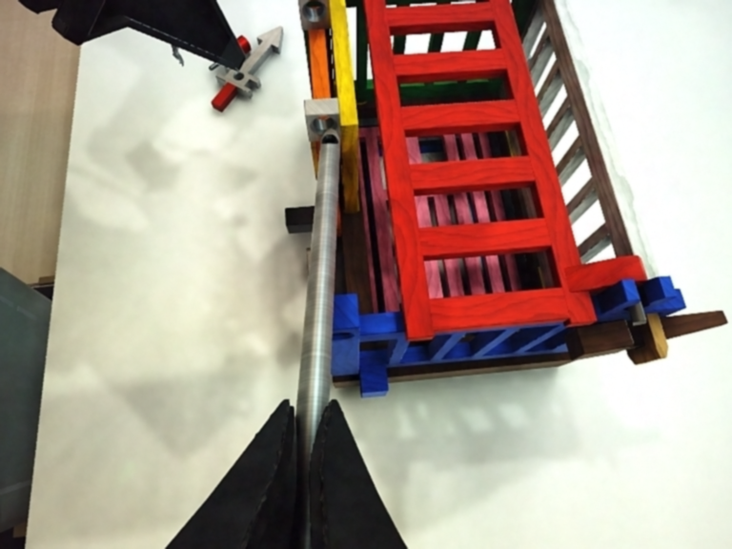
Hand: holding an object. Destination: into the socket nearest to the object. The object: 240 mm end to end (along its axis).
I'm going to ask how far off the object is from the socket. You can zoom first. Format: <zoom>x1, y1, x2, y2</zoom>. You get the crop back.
<zoom>290, 90, 400, 200</zoom>
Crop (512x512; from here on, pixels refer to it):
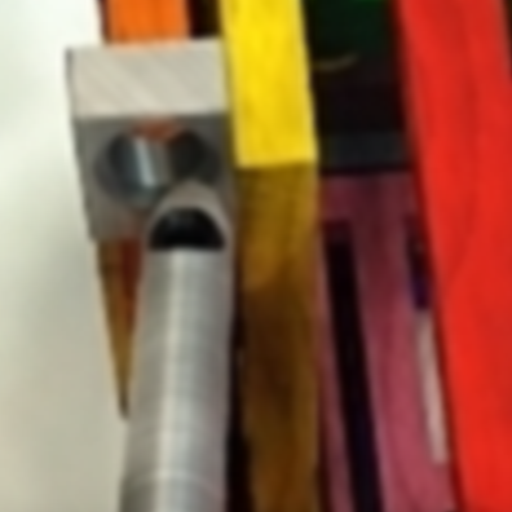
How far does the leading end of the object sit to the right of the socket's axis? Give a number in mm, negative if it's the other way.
2.9
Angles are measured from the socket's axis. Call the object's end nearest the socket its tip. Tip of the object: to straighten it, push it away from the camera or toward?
Toward
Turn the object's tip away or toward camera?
toward
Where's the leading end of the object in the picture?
(191, 202)
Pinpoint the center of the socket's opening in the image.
(156, 166)
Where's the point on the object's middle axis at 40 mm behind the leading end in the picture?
(172, 494)
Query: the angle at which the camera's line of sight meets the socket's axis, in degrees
52°
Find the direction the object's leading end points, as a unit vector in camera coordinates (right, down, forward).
[-0.01, -0.76, 0.65]
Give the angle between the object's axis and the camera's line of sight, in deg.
33°
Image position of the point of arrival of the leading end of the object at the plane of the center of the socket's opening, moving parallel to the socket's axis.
(188, 164)
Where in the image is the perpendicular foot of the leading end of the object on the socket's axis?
(159, 204)
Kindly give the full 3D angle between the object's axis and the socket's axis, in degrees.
21°
